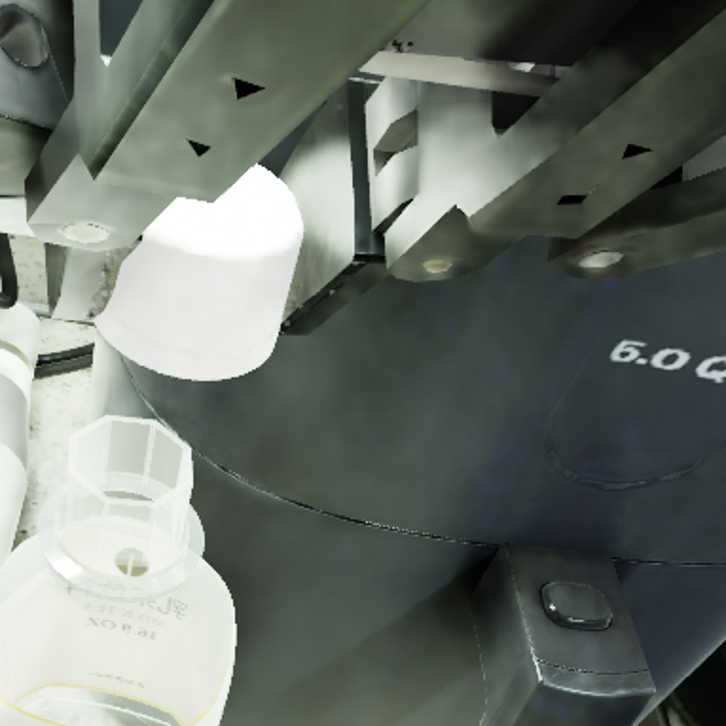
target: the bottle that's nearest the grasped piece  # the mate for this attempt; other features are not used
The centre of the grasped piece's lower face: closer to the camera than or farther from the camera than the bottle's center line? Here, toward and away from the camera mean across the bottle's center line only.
farther
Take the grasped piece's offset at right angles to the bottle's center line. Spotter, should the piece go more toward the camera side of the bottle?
Yes
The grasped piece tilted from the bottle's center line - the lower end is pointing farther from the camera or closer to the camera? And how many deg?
0°
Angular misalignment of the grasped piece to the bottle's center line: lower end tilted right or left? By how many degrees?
left, 1°
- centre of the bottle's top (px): (131, 459)
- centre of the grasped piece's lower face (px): (184, 317)
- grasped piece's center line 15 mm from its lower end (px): (201, 226)
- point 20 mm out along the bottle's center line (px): (142, 370)
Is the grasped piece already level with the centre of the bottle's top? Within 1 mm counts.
no
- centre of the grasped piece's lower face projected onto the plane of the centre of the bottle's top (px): (161, 461)
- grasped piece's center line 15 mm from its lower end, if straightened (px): (199, 226)
